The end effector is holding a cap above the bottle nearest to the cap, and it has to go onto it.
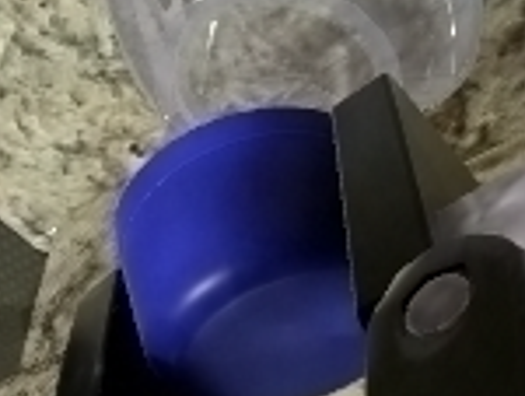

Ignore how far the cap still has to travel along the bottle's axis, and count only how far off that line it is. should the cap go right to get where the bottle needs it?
yes
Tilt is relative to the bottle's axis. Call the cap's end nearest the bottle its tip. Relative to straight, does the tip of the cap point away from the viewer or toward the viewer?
toward
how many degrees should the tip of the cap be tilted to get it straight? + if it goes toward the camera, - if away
-3°
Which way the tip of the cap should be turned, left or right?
It should be turned to the right.
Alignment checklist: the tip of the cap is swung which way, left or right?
left
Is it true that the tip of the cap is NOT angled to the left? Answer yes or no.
no
